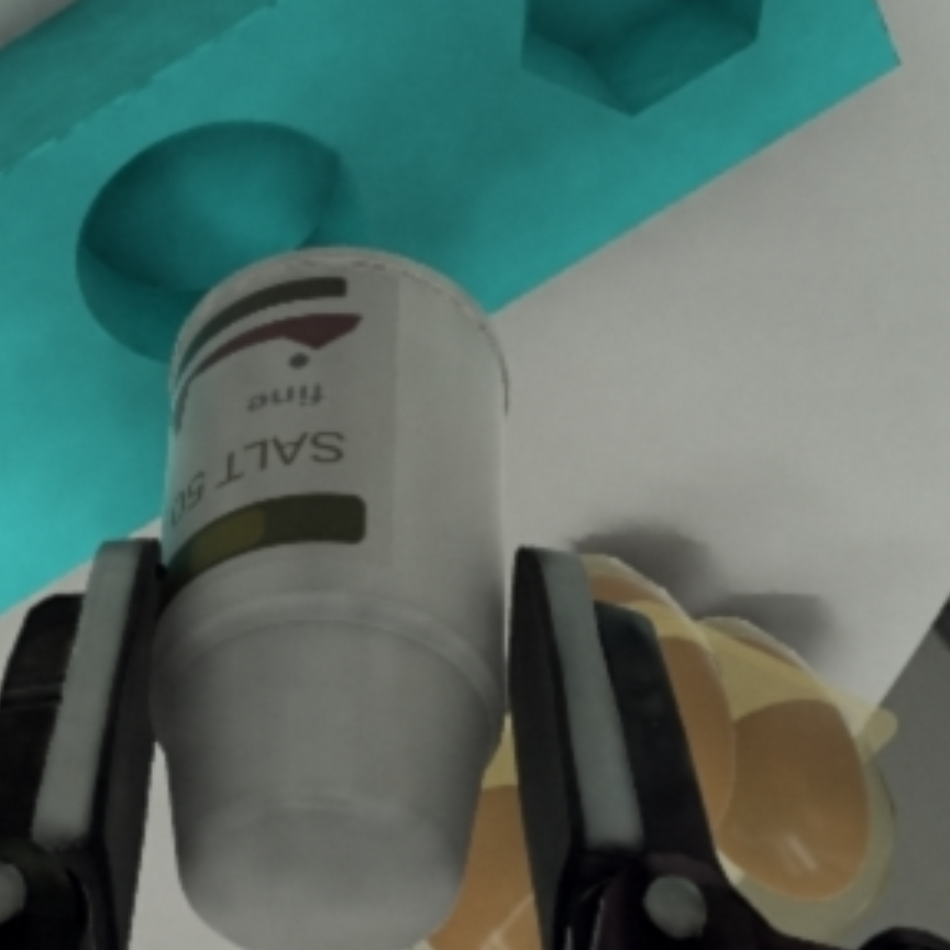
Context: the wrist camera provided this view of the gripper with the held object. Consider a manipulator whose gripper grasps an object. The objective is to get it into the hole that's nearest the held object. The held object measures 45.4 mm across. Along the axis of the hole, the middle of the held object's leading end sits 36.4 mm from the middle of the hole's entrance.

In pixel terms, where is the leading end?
(339, 380)
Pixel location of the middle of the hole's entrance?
(226, 249)
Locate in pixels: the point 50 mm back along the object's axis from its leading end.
(334, 712)
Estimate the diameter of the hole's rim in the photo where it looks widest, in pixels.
300 px
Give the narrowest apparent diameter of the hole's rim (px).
240 px
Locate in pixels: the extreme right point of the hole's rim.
(368, 199)
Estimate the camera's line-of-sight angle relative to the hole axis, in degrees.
37°
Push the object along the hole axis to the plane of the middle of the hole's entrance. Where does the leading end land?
(282, 225)
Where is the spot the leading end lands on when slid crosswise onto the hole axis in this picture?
(275, 408)
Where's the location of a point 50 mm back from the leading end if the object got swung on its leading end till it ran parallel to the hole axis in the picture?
(456, 693)
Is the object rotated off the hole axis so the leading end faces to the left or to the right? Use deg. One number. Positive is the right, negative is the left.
15
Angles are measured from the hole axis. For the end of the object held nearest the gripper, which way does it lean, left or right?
left
